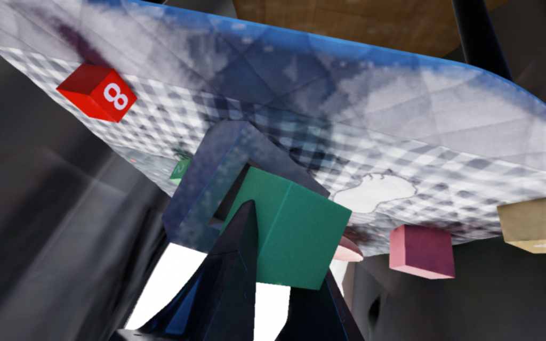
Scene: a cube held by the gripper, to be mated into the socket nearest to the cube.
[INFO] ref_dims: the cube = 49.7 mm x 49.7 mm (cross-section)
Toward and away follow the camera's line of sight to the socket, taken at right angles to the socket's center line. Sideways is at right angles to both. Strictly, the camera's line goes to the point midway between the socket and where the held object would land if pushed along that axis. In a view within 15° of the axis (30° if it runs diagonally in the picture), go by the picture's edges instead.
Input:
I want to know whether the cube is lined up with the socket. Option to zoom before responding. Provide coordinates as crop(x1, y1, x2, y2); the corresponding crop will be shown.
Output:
crop(170, 30, 390, 250)
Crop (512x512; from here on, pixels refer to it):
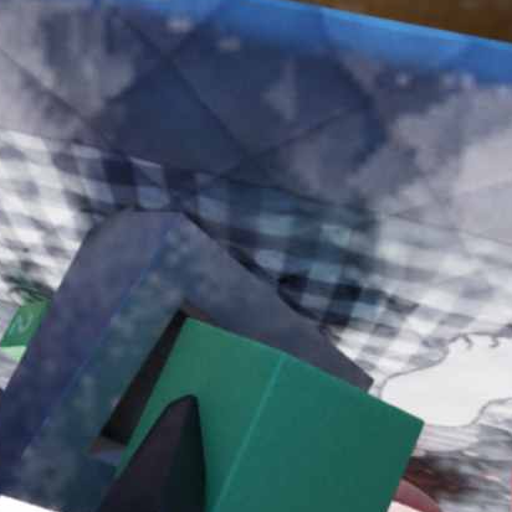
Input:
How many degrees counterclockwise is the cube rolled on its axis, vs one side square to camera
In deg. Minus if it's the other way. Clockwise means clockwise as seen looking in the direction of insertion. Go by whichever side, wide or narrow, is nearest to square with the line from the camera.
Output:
13
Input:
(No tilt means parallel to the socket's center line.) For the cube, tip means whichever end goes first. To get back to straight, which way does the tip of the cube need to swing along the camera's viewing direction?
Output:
Toward the camera
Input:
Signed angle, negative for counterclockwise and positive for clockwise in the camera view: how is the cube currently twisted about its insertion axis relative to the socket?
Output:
-8°
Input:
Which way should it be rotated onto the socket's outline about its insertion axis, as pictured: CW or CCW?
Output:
CW
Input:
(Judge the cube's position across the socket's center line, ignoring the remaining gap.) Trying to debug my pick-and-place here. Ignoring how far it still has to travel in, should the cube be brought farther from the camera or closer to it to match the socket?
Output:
Closer
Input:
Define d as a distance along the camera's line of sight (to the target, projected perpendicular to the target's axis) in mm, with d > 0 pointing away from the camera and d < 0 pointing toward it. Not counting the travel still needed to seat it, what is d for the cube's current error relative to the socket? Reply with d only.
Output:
4.6
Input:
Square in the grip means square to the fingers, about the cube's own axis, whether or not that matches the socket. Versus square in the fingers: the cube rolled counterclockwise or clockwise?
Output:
counterclockwise
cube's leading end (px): x=218, y=420
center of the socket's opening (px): x=201, y=409
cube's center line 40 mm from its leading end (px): x=294, y=474
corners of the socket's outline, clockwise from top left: x=185, y=297, x=291, y=375, x=214, y=507, x=85, y=454
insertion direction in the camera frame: [-0.55, -0.20, 0.81]
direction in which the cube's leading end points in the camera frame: [-0.49, -0.16, 0.86]
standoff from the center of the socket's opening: 4.4 mm
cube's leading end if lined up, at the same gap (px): x=208, y=414
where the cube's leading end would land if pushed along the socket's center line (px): x=211, y=415
